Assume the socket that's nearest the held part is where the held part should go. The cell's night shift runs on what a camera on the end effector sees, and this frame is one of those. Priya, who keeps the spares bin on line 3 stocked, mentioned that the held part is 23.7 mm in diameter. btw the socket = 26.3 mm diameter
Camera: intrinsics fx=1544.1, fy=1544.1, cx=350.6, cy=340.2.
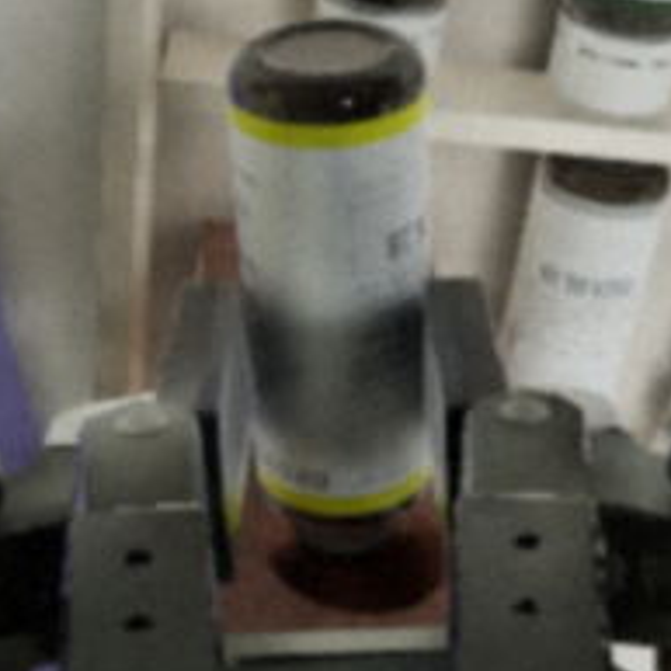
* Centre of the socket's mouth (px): [356, 548]
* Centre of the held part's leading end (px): [346, 515]
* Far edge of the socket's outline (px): [366, 491]
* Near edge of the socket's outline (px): [345, 612]
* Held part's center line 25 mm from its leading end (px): [339, 365]
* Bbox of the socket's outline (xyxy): [264, 489, 448, 614]
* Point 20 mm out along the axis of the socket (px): [377, 437]
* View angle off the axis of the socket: 49 deg
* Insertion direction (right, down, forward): [-0.14, 0.82, 0.55]
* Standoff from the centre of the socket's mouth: 6.0 mm
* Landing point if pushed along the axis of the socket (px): [340, 548]
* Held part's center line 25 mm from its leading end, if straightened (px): [372, 369]
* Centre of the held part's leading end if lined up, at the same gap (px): [362, 516]

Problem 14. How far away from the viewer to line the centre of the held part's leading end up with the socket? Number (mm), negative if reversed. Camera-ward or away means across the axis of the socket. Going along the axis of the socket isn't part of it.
0.5

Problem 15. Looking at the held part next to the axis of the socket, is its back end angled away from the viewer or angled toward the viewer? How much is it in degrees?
0 deg

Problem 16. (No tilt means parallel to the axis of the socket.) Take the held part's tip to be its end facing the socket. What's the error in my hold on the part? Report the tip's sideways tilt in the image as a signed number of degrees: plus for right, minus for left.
10°

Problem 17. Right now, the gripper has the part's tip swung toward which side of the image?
Right
